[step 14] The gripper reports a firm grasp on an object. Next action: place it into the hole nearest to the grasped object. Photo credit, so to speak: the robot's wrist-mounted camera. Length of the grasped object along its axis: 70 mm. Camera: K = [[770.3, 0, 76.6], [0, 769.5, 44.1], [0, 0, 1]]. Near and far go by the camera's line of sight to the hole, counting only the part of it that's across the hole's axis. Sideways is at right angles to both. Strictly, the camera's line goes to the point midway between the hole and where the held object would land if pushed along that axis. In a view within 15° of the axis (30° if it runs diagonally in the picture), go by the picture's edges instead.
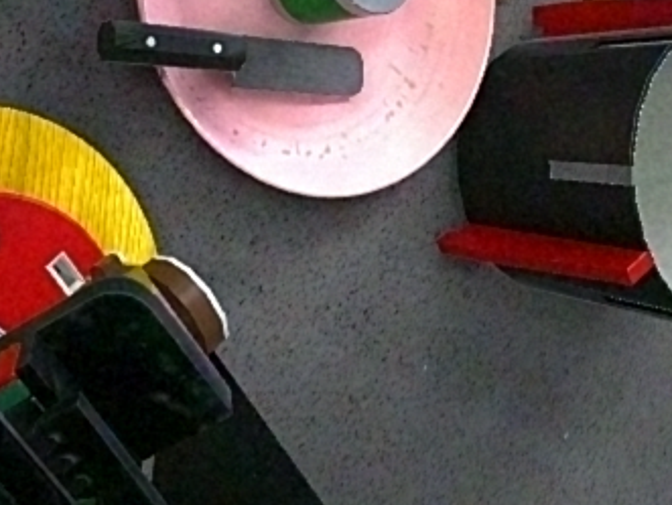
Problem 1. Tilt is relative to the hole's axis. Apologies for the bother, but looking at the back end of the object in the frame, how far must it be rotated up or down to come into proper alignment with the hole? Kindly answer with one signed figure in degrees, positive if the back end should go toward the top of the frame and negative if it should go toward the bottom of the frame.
-7°
